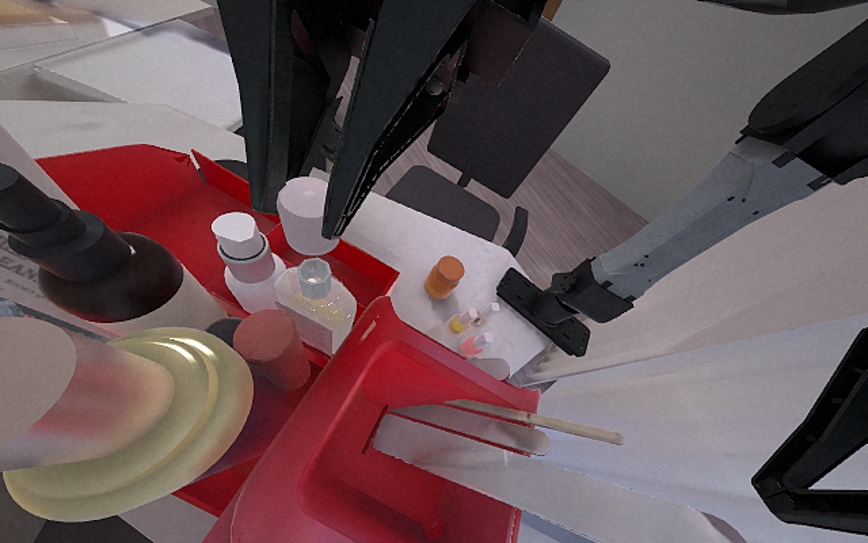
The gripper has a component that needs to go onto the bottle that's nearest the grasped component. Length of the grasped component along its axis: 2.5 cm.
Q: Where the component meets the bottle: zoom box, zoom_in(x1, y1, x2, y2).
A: zoom_in(260, 160, 400, 300)
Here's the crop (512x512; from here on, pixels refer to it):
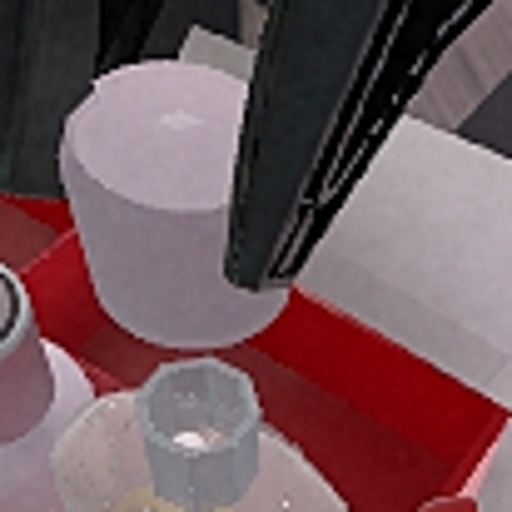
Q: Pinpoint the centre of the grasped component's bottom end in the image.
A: [195, 273]
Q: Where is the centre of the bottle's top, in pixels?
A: [198, 405]
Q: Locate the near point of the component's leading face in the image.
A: [202, 349]
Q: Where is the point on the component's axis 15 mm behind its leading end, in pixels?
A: [186, 187]
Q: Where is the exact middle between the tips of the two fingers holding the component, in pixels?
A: [155, 220]
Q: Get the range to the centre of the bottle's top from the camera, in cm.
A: 14.8 cm
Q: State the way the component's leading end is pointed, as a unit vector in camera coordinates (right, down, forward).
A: [-0.32, 0.48, 0.82]
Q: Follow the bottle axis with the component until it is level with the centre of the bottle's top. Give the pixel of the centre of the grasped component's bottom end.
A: [206, 405]
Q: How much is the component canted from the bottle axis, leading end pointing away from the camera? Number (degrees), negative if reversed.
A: 1
